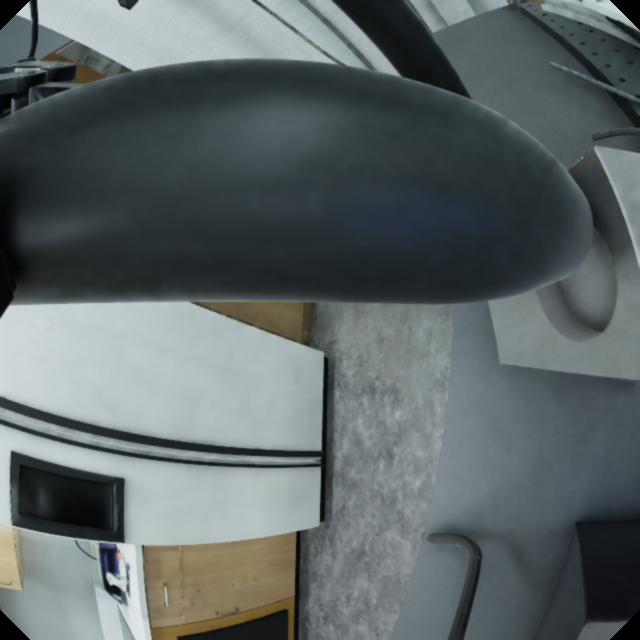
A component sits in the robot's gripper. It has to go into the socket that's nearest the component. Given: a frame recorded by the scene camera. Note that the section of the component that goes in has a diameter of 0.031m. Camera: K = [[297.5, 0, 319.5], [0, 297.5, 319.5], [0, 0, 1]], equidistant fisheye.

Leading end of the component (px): (554, 229)
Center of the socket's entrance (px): (569, 278)
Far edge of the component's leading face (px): (520, 236)
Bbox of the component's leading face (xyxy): [520, 179, 595, 280]
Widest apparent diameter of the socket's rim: 131 px
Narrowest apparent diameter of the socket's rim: 82 px
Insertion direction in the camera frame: [0.97, -0.21, -0.08]
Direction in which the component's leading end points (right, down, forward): [0.99, 0.01, 0.16]
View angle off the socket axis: 46°
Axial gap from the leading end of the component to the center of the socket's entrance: 5 mm
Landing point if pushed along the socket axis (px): (566, 227)
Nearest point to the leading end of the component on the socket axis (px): (557, 281)
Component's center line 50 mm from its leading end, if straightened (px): (357, 262)
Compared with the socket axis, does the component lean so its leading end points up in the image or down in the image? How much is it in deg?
Down, 13°
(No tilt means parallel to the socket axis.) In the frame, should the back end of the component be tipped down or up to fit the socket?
down
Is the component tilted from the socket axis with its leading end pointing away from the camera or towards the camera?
Away
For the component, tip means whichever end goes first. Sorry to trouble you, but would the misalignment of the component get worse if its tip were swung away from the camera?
Yes
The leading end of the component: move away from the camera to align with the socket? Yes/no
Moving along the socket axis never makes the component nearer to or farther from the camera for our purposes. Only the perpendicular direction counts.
Yes
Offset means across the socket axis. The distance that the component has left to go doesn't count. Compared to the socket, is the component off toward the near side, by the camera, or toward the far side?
Toward the near side, 3 mm.
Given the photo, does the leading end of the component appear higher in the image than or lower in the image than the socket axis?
Higher
